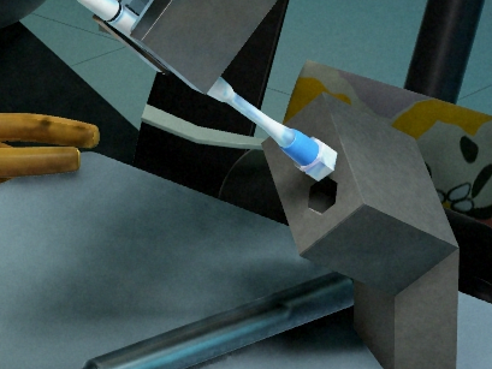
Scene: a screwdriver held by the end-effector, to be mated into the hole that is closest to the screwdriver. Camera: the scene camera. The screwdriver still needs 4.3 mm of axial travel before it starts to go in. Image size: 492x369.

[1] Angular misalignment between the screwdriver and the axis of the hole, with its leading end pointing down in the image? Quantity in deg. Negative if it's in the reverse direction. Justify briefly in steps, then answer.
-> Leading end at [322, 164]
50 mm back along its center line: [193, 70]
If it were straight, that would be at [179, 95]
The difference has a component of 28.9 px up in the image
At about 4.41 px/mm, that's 28.9 / 4.41 = 6.6 mm
Its back end leans asin(6.6 / 50) = 8° that way, so its leading end points down in the image
Final answer: 8
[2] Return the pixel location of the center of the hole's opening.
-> [322, 195]
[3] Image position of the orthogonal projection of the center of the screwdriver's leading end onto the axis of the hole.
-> [311, 189]
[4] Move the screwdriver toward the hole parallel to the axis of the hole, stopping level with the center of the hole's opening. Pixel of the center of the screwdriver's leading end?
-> [334, 169]
